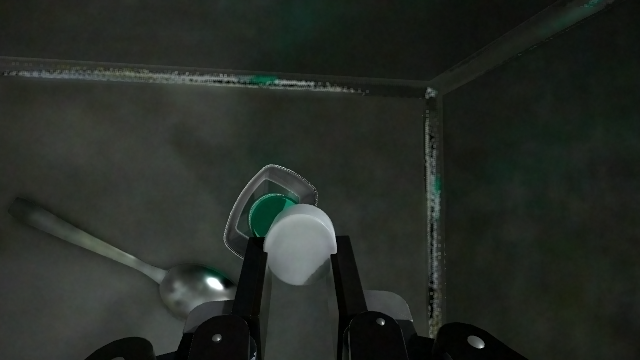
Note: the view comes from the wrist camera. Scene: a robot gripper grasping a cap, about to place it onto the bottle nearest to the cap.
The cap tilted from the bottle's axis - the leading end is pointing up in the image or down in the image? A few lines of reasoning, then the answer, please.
Leading end at (302, 235)
10 mm back along its center line: (301, 243)
If it were straight, that would be at (307, 239)
The difference has a component of 4.0 px down in the image
At about 3.02 px/mm, that's 4.0 / 3.02 = 1.3 mm
Its back end leans asin(1.3 / 10) = 7° that way, so its leading end points up in the image
Answer: Up
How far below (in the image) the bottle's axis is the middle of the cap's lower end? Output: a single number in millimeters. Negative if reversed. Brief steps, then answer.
Leading end at (302, 235), bottle at (278, 222)
Gap along the axis ≈ 5.1 mm
Pushed straight on, it lands at (300, 234)
Its miss has a component of 12.0 px down in the image
Scale that way ≈ 2.7 px/mm
Offset = 12.0 / 2.7 = 4.4 mm
Answer: 4.4
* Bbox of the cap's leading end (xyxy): [269, 203, 334, 267]
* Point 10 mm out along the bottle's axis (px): (281, 225)
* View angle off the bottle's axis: 7 deg
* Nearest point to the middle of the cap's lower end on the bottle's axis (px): (279, 223)
